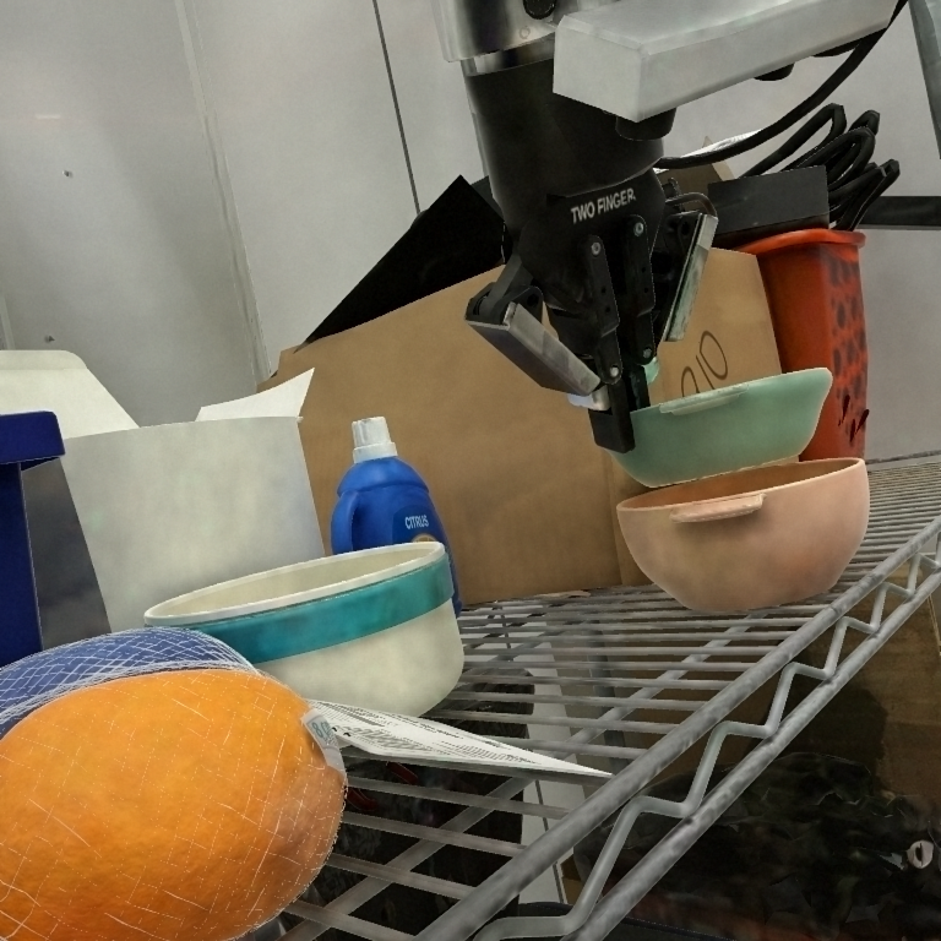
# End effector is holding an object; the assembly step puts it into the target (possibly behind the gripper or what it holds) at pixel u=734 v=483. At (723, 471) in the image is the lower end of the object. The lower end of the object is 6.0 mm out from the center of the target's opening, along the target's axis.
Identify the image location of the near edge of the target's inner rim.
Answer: (737, 494)
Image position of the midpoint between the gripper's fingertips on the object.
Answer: (624, 440)
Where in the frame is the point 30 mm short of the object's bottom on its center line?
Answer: (709, 414)
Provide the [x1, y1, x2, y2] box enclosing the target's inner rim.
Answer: [620, 459, 858, 507]
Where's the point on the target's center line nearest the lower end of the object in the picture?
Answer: (731, 471)
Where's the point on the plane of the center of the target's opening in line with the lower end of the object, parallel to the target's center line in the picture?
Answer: (725, 482)
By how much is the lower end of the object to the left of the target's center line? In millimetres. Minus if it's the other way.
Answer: 3.9
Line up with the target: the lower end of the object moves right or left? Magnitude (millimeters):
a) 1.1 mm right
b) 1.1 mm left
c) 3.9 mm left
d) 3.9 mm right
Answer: d
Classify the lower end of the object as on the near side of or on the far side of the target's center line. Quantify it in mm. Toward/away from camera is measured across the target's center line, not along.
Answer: Unclear from this view: probably between 4.0 mm to the near side and 23.0 mm to the far side. A closer look or another angle would help.
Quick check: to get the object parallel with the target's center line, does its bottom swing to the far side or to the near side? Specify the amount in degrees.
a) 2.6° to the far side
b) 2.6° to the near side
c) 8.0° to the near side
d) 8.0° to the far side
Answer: a
